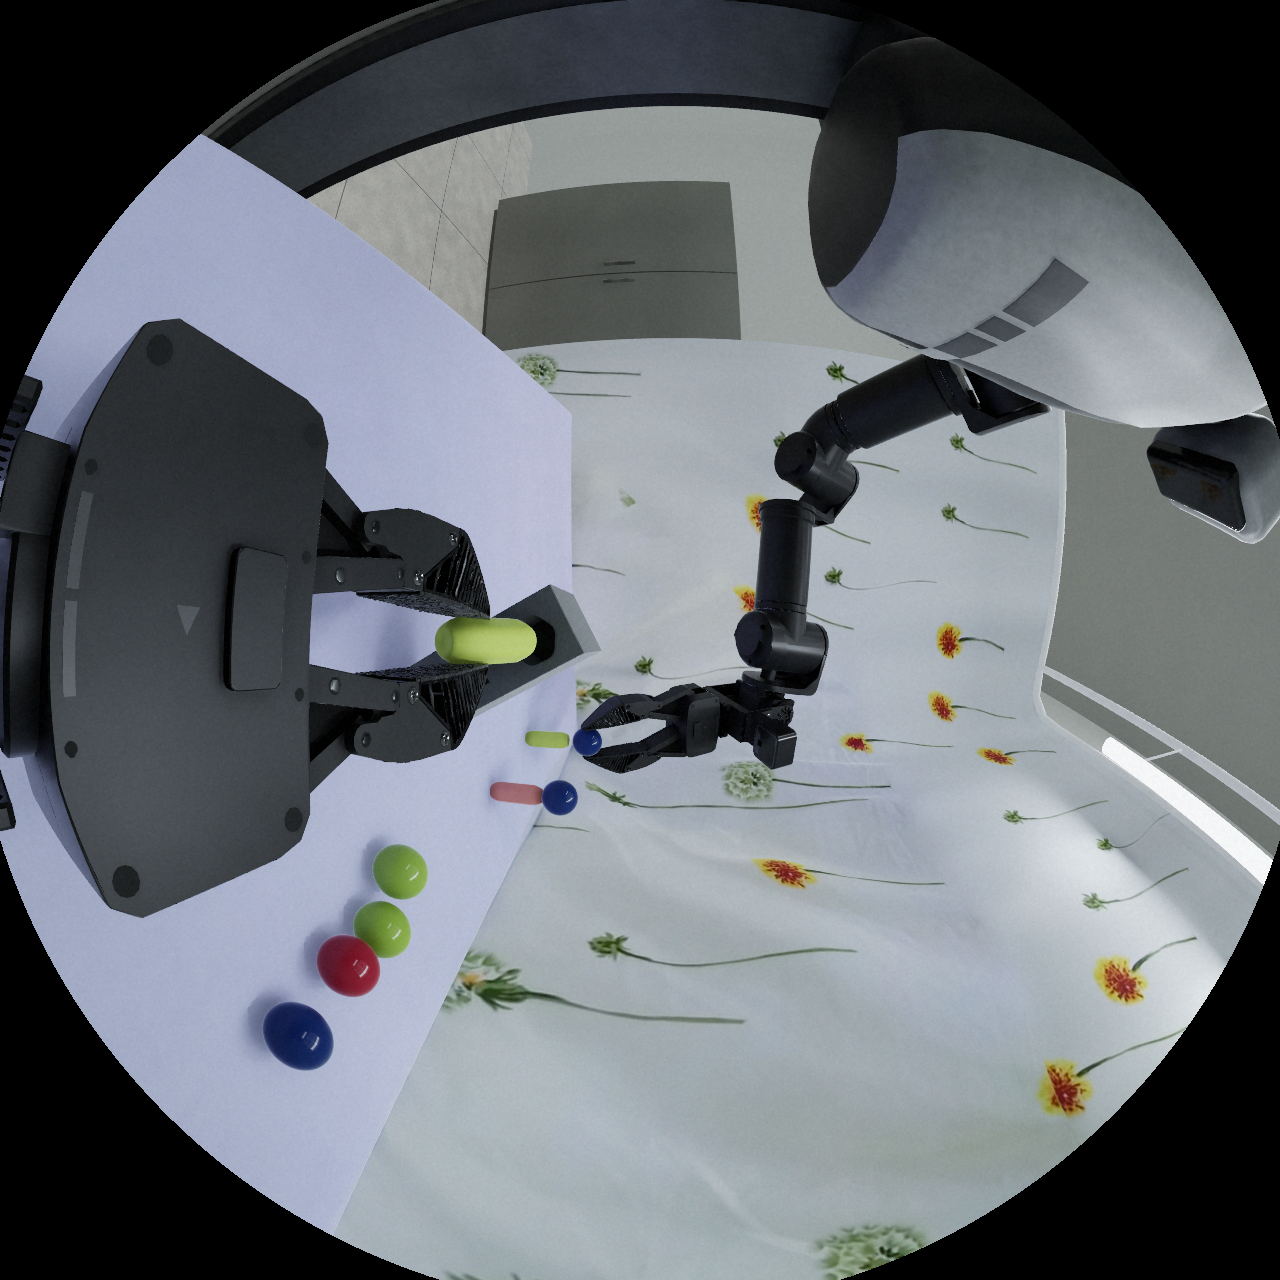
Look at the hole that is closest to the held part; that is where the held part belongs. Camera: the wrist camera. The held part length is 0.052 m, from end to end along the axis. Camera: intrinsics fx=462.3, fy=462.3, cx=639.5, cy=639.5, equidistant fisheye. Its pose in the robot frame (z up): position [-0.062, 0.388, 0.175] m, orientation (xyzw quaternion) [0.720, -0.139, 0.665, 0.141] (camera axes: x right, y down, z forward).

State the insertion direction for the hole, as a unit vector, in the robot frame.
[0.92, -0.39, 0.00]
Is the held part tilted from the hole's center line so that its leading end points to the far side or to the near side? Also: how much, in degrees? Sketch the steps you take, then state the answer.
If it were straight, the held part would be seen about 18° from end-on
It's seen about 42° from end-on
Its back end leans 42 - 18 = 24° to the far side, so its leading end points to the near side
So: near side, 24°
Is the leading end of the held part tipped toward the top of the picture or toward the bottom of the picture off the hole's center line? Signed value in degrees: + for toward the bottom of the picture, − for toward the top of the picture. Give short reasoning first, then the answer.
Leading end at [526, 640]
50 mm back along its center line: [447, 641]
If it were straight, that would be at [486, 640]
The difference has a component of 0.8 px toward the bottom of the picture
At about 2.51 px/mm, that's 0.8 / 2.51 = 0.3 mm
Its back end leans asin(0.3 / 50) = 0° that way
So: 0
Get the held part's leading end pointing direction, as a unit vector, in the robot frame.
[0.85, -0.35, 0.39]
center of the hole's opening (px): [532, 640]
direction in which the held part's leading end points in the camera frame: [0.46, 0.00, 0.89]
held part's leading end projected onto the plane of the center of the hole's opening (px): [532, 640]
